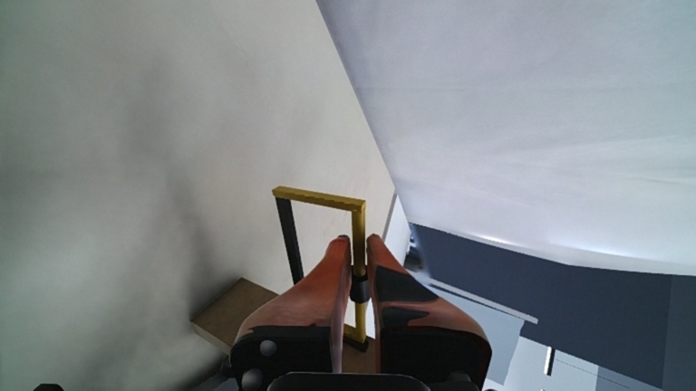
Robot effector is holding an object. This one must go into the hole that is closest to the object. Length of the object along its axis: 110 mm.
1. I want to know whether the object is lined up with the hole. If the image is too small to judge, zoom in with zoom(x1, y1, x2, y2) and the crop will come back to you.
zoom(200, 111, 480, 391)
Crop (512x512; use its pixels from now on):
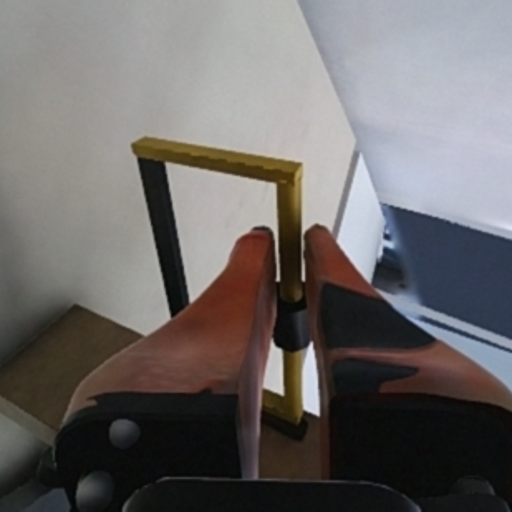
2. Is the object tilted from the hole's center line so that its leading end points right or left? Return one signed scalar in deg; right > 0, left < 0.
+5
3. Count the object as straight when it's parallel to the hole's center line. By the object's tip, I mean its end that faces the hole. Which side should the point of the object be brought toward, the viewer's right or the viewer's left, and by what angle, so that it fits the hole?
The viewer's left, 5°
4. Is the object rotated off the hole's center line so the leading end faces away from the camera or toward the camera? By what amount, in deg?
Away, 1 deg
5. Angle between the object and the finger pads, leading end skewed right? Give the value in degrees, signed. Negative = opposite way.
0
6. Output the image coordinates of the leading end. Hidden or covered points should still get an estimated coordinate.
(238, 391)
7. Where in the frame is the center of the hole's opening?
(240, 400)
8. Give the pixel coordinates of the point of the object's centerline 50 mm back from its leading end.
(227, 303)
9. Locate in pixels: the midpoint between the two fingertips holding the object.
(288, 251)
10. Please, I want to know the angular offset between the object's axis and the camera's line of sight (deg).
33 deg
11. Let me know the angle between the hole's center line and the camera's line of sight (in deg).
33 deg
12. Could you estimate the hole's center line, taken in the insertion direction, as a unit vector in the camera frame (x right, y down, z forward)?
[-0.04, 0.90, 0.42]
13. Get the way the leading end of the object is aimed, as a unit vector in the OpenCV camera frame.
[0.04, 0.89, 0.45]
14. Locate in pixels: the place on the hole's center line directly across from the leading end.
(240, 396)
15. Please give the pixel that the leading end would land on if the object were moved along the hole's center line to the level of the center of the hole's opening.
(238, 394)
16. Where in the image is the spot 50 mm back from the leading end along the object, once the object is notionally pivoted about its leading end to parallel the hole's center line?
(238, 300)
